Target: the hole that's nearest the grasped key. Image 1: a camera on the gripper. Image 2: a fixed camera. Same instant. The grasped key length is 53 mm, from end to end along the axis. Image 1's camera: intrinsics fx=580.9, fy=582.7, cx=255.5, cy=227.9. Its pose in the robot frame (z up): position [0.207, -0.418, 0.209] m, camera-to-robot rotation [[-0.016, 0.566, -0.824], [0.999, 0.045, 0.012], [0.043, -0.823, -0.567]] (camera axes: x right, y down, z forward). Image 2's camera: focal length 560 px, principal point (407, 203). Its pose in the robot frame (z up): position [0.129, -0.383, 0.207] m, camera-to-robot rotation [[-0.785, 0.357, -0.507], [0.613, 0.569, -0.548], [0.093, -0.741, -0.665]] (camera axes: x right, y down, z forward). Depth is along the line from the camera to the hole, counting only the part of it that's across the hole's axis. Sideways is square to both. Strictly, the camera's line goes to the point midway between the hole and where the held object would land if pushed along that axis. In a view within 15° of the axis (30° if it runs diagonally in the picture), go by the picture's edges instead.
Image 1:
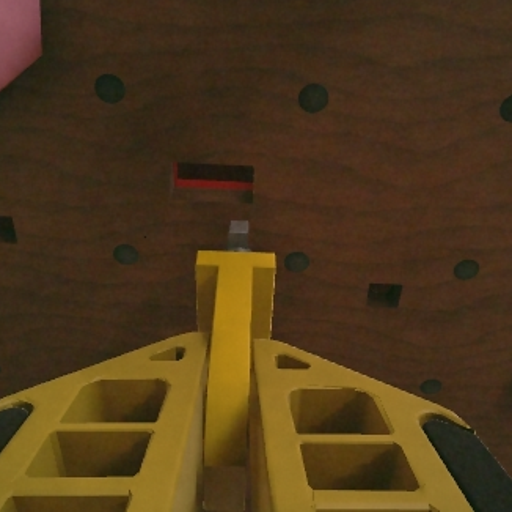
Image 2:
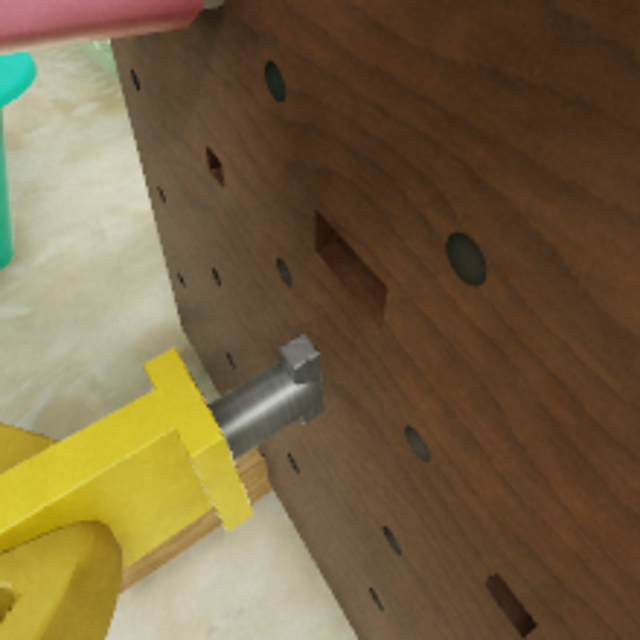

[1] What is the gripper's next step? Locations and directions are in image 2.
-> Swing the grasped key's rear end 2 degrees up in the image and 3 degrees closer to the camera, pivoting on its leading end. Shift the grasped key 11 mm up in the image and 6 mm closer to the camera. Then guide it straight in.
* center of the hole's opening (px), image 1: (211, 183)
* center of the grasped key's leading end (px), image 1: (238, 250)
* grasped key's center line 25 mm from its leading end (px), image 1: (233, 339)
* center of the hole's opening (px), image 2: (348, 267)
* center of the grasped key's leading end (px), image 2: (315, 373)
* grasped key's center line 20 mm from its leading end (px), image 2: (177, 459)
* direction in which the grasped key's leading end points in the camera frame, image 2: [0.79, -0.39, 0.48]
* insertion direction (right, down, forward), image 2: [0.78, -0.34, 0.52]
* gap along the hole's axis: 9 mm
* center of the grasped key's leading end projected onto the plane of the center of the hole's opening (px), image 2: (369, 342)
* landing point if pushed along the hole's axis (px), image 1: (240, 226)
